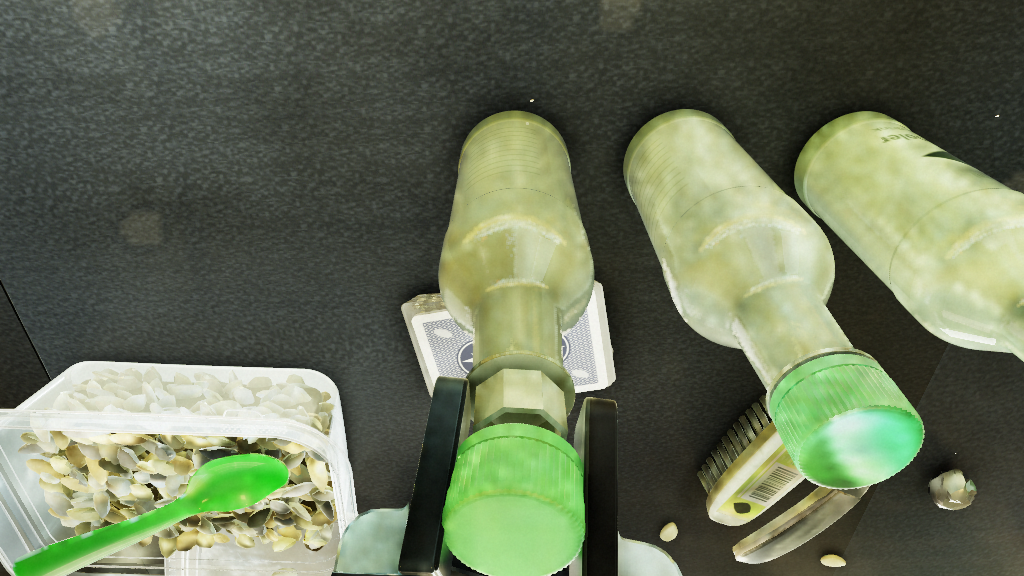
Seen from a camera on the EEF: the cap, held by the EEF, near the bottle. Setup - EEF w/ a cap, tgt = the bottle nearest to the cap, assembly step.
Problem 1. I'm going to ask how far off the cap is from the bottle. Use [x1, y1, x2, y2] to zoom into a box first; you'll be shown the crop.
[360, 336, 600, 576]
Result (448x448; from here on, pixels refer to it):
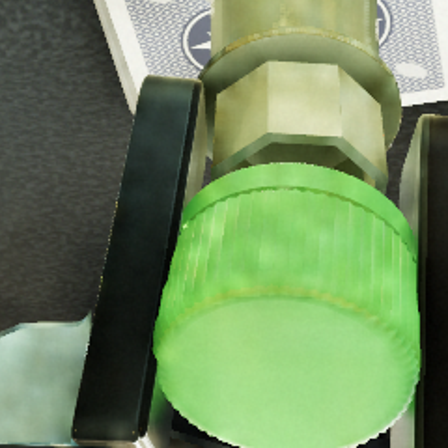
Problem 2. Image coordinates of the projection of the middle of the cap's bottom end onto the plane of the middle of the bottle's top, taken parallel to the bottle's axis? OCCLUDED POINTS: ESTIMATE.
(294, 198)
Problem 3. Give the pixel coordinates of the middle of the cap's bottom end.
(294, 253)
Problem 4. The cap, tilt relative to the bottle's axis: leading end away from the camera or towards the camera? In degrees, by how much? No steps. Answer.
away, 2°
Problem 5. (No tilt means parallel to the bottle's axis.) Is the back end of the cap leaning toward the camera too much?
Yes
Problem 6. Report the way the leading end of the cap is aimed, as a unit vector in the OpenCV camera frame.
[0.08, -0.51, 0.86]
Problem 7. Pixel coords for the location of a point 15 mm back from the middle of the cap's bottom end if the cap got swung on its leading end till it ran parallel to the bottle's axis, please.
(296, 376)
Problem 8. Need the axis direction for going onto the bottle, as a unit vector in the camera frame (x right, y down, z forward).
[0.00, -0.54, 0.84]
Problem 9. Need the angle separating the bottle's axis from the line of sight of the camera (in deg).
47°
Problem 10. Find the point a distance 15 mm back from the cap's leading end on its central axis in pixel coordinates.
(284, 372)
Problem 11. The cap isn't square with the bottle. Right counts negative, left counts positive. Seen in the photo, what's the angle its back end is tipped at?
5°
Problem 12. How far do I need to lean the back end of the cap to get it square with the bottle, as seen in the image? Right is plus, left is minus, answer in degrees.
5°
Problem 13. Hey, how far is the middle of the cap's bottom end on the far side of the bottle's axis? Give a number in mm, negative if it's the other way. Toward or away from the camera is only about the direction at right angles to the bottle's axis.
-0.1
